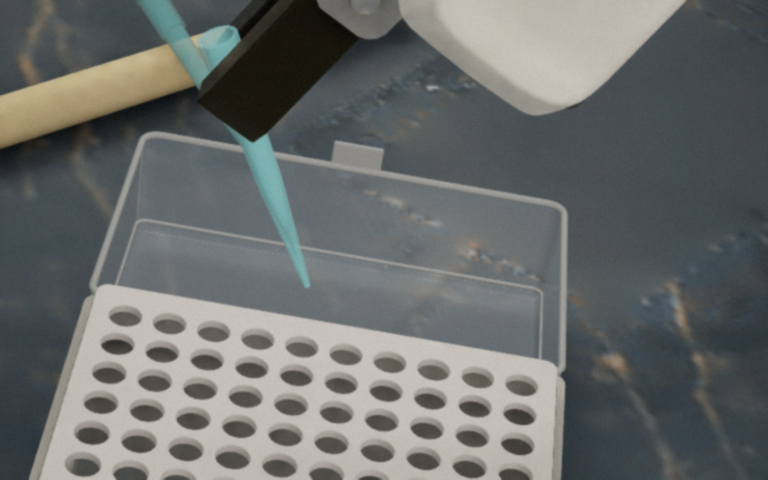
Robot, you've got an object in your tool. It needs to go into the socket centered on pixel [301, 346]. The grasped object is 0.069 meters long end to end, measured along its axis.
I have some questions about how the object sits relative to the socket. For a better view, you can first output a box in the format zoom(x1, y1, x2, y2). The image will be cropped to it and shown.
zoom(210, 150, 450, 390)
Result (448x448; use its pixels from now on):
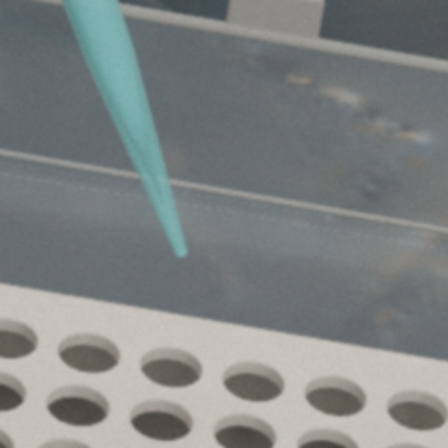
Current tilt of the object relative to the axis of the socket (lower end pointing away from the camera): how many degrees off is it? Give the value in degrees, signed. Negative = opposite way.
0
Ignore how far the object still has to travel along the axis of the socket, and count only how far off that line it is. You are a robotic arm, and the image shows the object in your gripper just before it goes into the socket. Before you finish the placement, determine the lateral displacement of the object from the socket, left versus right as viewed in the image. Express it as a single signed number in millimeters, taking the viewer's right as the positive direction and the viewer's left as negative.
-1.1 mm
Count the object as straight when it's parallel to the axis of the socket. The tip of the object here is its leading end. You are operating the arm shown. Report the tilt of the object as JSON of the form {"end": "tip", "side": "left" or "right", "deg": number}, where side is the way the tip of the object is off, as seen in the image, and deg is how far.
{"end": "tip", "side": "right", "deg": 24}
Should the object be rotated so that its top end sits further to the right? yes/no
yes
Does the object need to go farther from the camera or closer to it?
Closer to the camera, by 6.0 mm.
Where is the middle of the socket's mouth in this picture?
(171,366)
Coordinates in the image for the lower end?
(181,253)
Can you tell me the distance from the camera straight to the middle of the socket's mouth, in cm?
57.2 cm
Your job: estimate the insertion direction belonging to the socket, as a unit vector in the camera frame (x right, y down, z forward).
[-0.15, 0.79, 0.59]
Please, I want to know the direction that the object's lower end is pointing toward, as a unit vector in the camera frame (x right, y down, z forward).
[0.27, 0.79, 0.54]
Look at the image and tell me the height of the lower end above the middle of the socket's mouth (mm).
13.4
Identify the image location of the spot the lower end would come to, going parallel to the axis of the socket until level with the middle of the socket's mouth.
(167,336)
